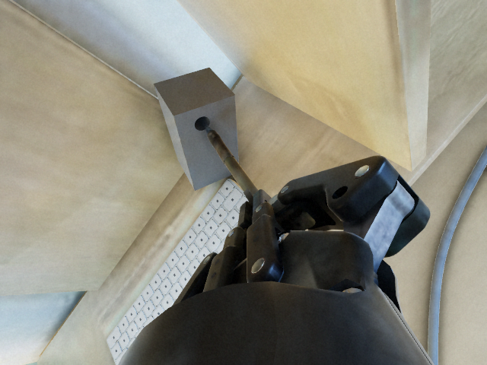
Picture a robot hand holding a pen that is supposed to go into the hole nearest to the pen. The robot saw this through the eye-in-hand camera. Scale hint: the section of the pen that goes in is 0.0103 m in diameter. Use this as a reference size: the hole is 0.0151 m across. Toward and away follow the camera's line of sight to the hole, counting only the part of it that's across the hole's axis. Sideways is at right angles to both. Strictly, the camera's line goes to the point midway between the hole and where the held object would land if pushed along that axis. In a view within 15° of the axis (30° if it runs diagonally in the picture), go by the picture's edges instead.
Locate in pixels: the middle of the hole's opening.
(202, 123)
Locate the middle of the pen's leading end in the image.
(206, 126)
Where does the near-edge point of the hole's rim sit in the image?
(198, 118)
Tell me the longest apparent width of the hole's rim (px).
16 px
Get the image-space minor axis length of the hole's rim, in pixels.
13 px
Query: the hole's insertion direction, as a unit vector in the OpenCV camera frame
[-0.48, -0.68, 0.55]
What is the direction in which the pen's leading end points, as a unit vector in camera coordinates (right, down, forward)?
[-0.47, -0.68, 0.56]
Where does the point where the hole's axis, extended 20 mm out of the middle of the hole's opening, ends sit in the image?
(211, 136)
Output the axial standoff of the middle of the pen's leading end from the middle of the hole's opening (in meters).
0.001 m
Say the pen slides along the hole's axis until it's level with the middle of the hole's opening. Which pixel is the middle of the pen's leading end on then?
(205, 125)
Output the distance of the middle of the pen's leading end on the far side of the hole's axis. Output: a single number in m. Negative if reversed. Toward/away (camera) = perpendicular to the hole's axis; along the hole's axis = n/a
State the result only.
+0.004
